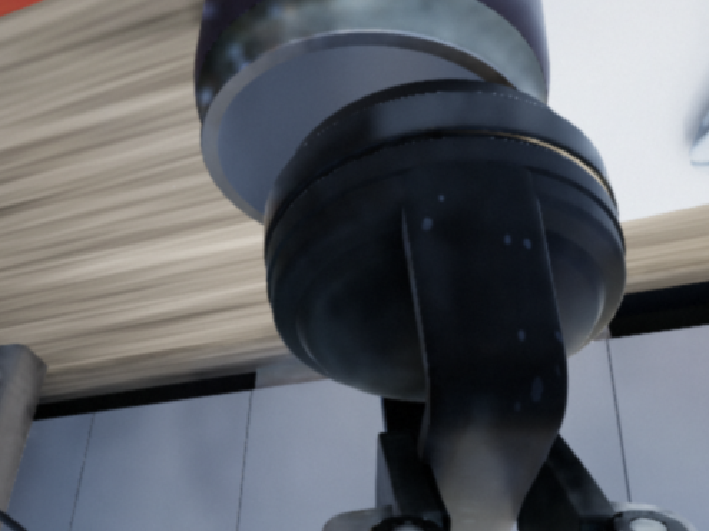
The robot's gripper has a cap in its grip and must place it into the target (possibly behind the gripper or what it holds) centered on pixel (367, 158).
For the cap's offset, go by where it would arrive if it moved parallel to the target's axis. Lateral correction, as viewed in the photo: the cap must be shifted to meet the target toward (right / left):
Left

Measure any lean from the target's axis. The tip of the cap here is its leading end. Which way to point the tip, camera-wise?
Toward the camera.

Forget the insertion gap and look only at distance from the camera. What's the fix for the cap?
Move it toward the camera.

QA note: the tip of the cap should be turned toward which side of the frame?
Right

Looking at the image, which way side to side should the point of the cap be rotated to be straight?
Right
